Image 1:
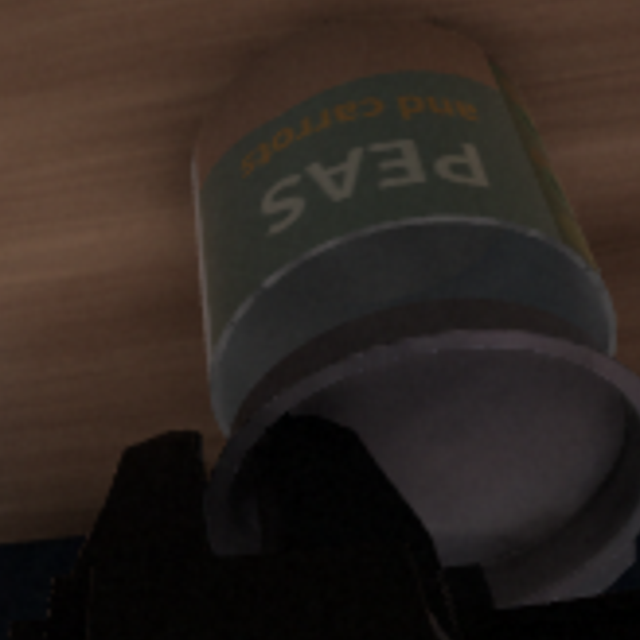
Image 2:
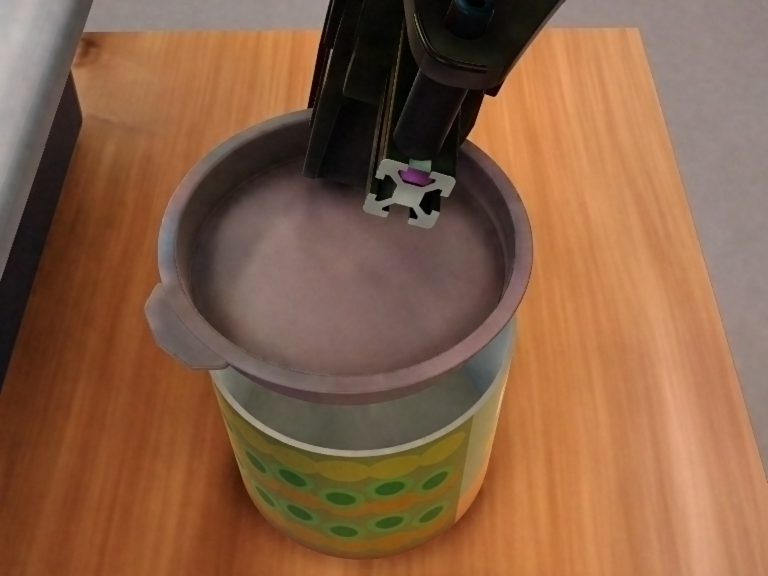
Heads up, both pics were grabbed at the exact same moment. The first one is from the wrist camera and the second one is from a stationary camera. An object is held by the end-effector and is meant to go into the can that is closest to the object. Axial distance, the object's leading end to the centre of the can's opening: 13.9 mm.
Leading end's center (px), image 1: x=430, y=450
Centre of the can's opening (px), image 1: x=417, y=374
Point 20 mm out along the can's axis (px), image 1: x=442, y=472
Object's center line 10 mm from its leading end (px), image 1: x=442, y=500
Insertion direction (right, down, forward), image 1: [-0.15, -0.49, 0.86]
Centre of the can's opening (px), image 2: x=358, y=312
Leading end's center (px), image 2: x=347, y=266
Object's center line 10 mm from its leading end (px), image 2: x=347, y=232
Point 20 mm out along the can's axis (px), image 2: x=356, y=249
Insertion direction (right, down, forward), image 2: [0.00, 0.59, 0.81]
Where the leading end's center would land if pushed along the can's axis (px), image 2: x=349, y=309
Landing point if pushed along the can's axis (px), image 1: x=413, y=383

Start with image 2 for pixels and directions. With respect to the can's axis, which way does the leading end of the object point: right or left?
Left

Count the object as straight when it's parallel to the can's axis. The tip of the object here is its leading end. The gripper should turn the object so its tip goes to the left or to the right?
So the tip goes to the right.

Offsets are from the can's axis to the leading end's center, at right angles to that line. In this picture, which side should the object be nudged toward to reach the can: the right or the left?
It should be nudged toward the right.

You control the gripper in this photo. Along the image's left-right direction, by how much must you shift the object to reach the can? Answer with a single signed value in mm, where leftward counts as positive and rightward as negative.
-1.7 mm

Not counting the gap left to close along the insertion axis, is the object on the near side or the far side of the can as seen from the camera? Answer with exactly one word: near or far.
far

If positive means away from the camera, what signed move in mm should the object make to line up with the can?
-0.8 mm
